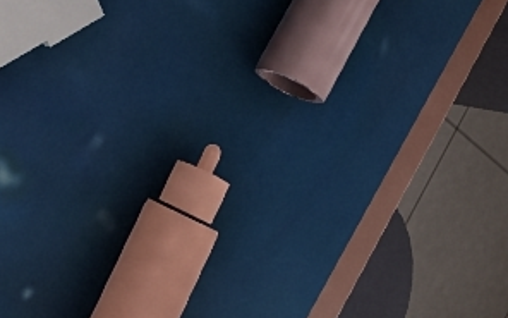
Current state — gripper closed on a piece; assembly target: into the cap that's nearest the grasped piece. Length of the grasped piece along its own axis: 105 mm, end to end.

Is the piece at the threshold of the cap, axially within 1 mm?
No
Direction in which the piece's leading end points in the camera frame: [0.44, -0.89, 0.09]
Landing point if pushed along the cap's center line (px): (259, 65)
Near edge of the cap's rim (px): (292, 80)
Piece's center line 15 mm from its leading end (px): (175, 231)
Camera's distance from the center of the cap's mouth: 9.1 cm
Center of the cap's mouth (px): (288, 86)

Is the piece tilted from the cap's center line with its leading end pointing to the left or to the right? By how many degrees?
3.5° left

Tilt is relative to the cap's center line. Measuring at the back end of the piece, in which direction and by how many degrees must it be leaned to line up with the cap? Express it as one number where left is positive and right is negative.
+3.5°
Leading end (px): (215, 145)
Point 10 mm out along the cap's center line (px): (259, 139)

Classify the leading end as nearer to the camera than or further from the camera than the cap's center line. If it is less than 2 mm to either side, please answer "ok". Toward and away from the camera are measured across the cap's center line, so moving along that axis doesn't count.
Nearer

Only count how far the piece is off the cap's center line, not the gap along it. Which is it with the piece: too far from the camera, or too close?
Too close to the camera, 4.2 mm.

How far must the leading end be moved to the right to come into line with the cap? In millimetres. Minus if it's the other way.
+5.6

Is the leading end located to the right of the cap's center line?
No
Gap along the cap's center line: 14.5 mm

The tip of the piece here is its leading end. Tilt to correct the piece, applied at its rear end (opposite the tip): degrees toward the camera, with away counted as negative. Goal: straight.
-4.1°

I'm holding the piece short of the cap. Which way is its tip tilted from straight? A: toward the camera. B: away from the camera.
B
